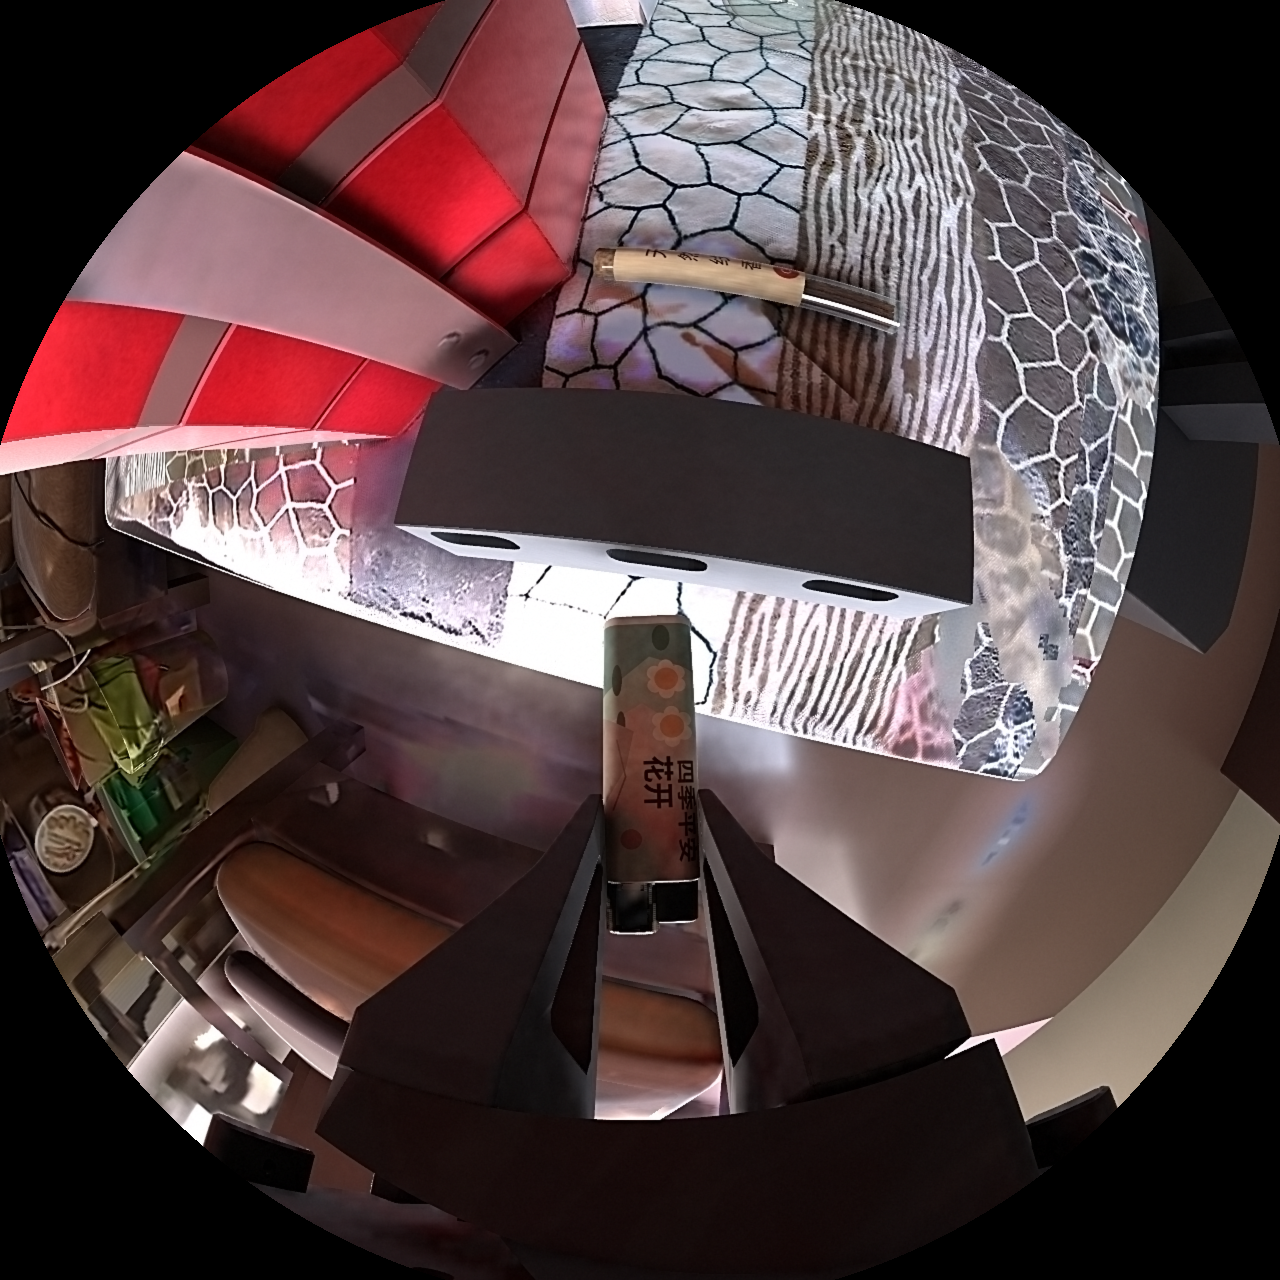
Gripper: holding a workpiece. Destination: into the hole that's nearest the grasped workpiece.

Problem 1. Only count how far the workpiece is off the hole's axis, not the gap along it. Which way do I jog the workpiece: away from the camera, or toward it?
away

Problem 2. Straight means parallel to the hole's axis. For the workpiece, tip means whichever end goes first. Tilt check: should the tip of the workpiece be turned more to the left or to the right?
right

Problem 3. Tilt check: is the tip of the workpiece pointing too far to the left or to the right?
left

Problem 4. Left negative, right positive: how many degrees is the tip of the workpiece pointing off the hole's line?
-9°

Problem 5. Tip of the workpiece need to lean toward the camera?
Yes
